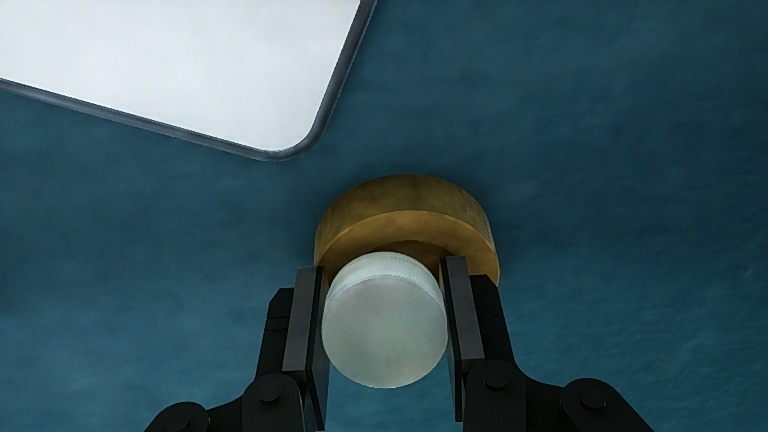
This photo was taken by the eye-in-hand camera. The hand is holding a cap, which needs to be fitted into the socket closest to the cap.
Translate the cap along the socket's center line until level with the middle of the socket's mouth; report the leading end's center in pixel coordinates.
(383,284)
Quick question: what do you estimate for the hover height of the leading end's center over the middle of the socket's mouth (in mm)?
7.5
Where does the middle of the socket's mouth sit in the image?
(406,283)
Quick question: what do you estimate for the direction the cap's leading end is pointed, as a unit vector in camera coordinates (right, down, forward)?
[0.00, -0.32, 0.95]
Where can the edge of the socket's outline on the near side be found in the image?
(404,240)
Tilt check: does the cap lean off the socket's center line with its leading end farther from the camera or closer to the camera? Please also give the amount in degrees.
22° farther
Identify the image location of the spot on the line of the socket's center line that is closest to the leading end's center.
(408,303)
